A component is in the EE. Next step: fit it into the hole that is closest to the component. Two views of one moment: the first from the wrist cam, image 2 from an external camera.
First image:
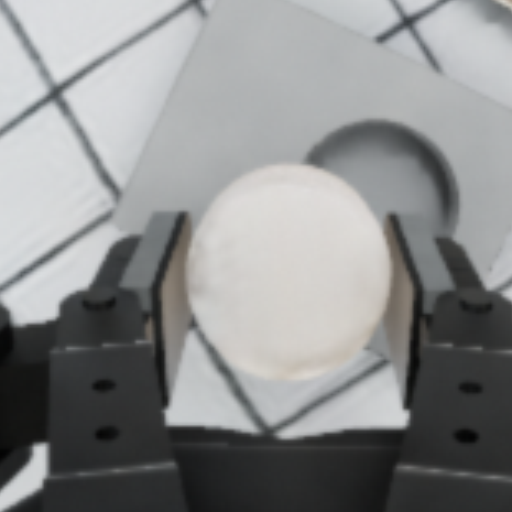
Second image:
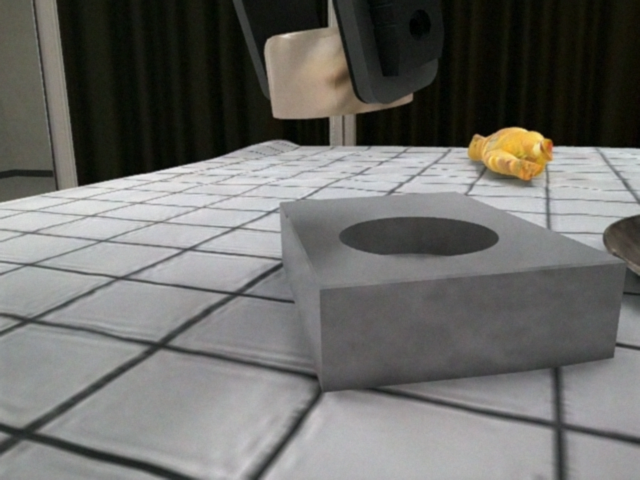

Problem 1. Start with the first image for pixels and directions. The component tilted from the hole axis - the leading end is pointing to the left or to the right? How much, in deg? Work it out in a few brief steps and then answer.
Leading end at [288, 259]
20 mm back along its center line: [287, 284]
If it were straight, that would be at [285, 271]
The difference has a component of 2.1 px to the right
At about 5.62 px/mm, that's 2.1 / 5.62 = 0.4 mm
Its back end leans asin(0.4 / 20) = 1° that way, so its leading end points to the left
So: left, 1°

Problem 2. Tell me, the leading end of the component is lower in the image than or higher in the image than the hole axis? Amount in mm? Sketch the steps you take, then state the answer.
Leading end at [288, 259], hole at [375, 208]
Gap along the axis ≈ 34.2 mm
Pushed straight in, it lands at [291, 245]
Its miss has a component of 37.8 px toward the bottom of the picture
Scale that way ≈ 4.09 px/mm
Offset = 37.8 / 4.09 = 9.2 mm
So: lower, 9.2 mm

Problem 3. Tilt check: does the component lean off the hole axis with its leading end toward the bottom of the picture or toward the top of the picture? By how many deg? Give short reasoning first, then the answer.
Leading end at [288, 259]
20 mm back along its center line: [287, 284]
If it were straight, that would be at [285, 271]
The difference has a component of 13.6 px toward the bottom of the picture
At about 5.58 px/mm, that's 13.6 / 5.58 = 2.4 mm
Its back end leans asin(2.4 / 20) = 7° that way, so its leading end points toward the top of the picture
So: up, 7°
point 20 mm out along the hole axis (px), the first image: [383, 211]
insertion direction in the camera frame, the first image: [0.05, -0.05, 1.00]
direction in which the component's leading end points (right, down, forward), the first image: [0.03, -0.17, 0.98]
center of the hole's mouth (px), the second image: [416, 234]
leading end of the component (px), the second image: [342, 106]
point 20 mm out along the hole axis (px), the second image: [418, 161]
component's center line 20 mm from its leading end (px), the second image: [334, 29]
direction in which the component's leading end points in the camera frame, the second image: [0.12, 0.93, 0.35]
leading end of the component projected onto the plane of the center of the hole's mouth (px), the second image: [344, 226]

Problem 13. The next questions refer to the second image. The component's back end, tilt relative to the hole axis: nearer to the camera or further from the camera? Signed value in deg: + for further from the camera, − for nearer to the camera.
-5

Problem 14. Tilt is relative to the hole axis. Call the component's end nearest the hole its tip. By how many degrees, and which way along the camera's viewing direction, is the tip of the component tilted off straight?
5° away from the camera
